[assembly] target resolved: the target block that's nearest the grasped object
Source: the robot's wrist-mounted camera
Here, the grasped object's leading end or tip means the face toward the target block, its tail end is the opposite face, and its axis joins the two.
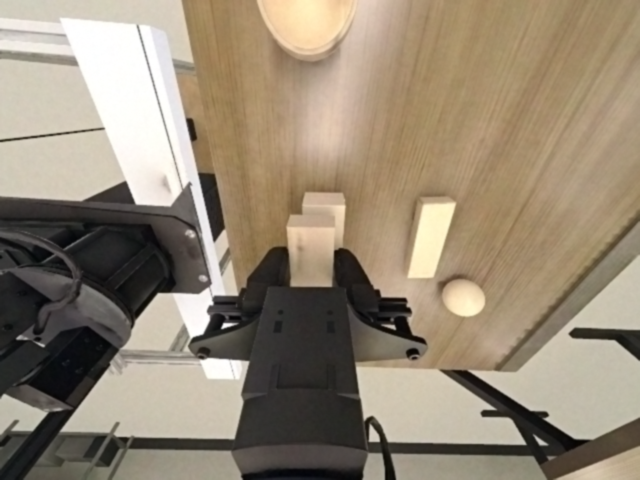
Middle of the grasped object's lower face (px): (312, 253)
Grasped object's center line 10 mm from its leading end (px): (311, 262)
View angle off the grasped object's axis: 37 degrees
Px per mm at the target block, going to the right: 1.3
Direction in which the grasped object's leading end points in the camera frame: [0.00, -0.56, 0.83]
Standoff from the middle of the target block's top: 15.6 mm
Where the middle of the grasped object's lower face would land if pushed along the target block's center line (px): (312, 241)
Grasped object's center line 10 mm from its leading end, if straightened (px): (311, 262)
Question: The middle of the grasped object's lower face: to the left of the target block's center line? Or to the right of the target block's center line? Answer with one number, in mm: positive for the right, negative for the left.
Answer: -8.0
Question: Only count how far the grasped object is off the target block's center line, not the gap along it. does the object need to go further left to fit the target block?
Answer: no
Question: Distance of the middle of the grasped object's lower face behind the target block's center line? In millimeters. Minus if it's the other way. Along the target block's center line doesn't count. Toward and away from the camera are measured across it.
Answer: -1.2
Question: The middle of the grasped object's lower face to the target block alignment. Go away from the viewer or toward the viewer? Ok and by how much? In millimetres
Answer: 1.2 mm away
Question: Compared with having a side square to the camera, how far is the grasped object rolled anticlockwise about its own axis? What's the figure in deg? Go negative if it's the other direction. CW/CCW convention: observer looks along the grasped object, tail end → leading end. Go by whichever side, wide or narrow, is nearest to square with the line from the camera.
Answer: 2
